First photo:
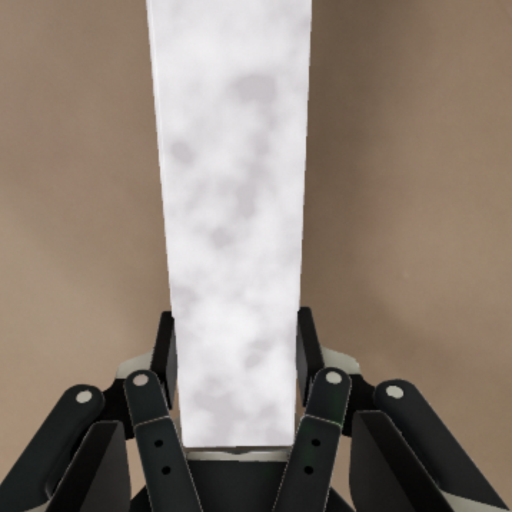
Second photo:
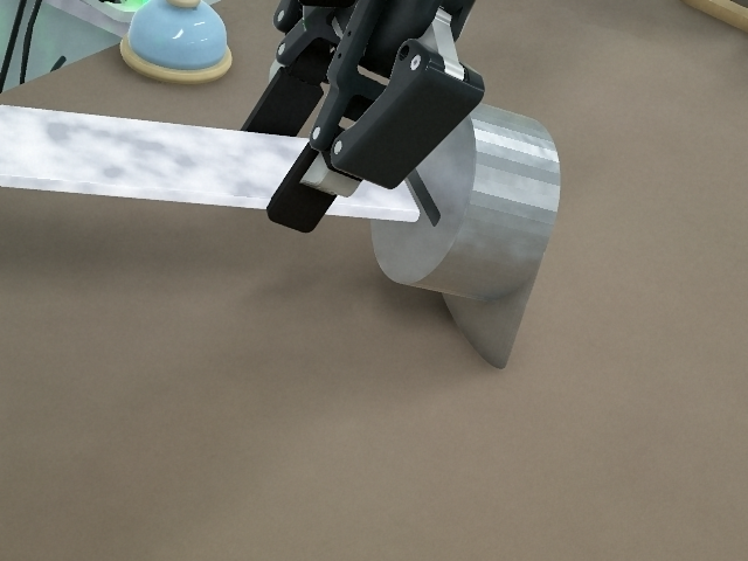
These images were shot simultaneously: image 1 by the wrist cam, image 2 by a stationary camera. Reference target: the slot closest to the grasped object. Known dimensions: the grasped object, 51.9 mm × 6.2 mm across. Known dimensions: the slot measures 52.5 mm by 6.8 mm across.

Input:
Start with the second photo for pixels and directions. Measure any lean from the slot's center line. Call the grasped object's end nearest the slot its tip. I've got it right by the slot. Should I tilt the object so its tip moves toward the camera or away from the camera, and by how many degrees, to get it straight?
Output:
Tip away from the camera, 5°

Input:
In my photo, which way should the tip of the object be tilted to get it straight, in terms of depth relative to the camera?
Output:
Away from the camera

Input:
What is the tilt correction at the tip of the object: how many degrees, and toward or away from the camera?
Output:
5° away from the camera

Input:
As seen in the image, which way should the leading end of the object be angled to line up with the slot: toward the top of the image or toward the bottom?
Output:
bottom
